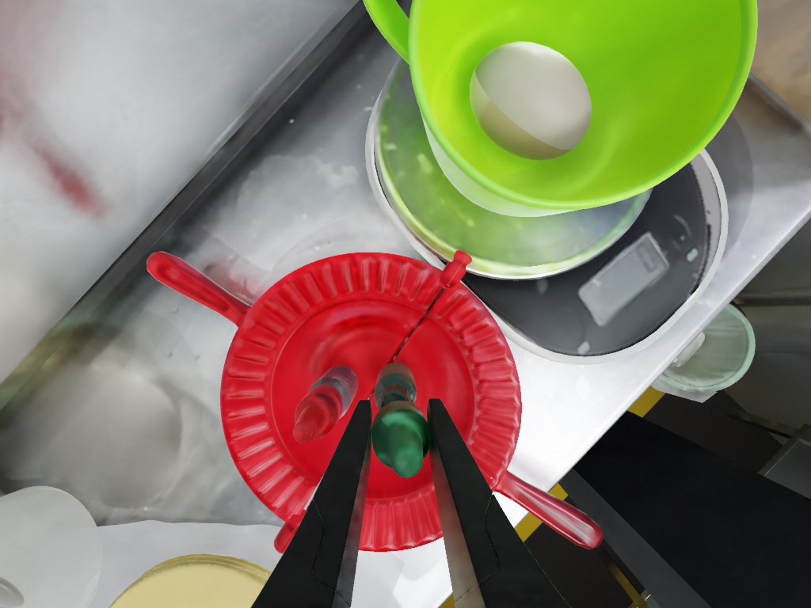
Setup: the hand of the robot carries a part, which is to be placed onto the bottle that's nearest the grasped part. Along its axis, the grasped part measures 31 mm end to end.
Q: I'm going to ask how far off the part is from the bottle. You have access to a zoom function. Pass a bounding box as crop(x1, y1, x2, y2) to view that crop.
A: crop(300, 340, 480, 520)
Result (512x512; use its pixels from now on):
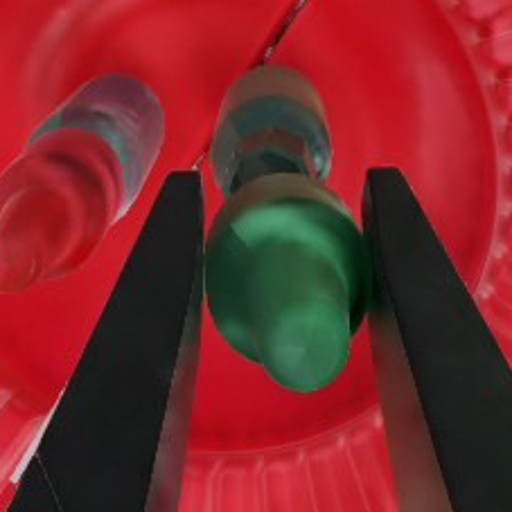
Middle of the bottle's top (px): (267, 189)
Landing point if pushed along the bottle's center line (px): (289, 176)

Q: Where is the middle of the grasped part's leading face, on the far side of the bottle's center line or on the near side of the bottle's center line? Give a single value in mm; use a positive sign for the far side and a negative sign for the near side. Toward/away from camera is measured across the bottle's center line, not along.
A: -3

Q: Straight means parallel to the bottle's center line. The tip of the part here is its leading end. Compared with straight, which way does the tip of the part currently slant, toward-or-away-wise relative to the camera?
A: Away from the camera

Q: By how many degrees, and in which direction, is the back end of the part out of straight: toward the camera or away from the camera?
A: 5.3°, toward the camera
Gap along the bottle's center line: 31 mm
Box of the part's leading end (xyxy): [204, 170, 359, 328]

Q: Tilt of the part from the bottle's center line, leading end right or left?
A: Left

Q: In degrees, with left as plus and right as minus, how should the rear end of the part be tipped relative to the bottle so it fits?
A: +3.2°
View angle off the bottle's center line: 18.1°
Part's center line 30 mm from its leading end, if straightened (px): (269, 367)
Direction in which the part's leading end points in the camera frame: [-0.05, 0.09, 0.99]
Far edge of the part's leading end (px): (271, 329)
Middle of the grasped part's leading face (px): (282, 248)
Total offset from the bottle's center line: 4 mm
